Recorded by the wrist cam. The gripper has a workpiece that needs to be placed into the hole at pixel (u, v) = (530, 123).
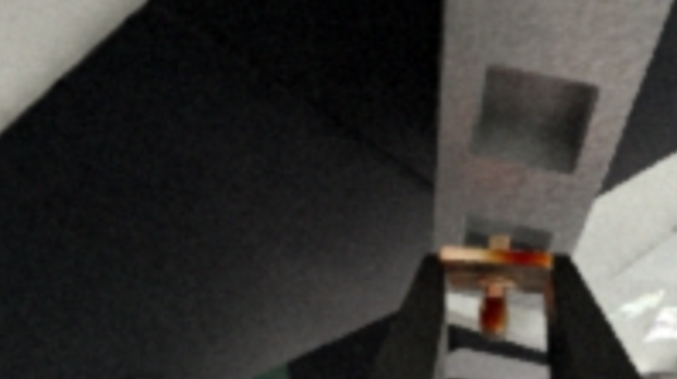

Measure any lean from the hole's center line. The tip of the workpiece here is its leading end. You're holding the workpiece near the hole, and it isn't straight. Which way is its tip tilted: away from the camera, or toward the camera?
toward
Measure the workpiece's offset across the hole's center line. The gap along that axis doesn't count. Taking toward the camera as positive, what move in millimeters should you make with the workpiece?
18.0 mm
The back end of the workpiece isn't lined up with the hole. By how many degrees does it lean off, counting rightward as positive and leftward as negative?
+7.8°
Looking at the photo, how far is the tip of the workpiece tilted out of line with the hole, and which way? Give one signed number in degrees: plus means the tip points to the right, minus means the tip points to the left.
-7.8°
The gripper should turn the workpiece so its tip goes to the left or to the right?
So the tip goes to the right.
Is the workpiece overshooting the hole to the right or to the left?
left
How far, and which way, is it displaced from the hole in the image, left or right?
1.0 mm left
